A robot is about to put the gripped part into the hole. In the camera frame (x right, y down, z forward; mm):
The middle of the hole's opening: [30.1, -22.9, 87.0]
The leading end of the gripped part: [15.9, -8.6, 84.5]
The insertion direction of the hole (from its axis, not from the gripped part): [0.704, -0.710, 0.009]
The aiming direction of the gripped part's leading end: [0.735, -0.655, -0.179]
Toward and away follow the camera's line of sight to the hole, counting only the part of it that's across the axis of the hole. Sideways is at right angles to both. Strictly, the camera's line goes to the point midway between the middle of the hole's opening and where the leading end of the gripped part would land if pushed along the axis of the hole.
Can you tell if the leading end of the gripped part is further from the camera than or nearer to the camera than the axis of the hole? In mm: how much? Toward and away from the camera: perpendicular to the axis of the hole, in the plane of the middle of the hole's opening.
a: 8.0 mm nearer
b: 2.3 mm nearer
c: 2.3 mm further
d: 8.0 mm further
b

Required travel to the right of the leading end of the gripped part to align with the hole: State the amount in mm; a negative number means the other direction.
-0.1

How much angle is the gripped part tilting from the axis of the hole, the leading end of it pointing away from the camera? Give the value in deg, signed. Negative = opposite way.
-11

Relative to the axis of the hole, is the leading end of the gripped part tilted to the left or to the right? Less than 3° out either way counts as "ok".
right
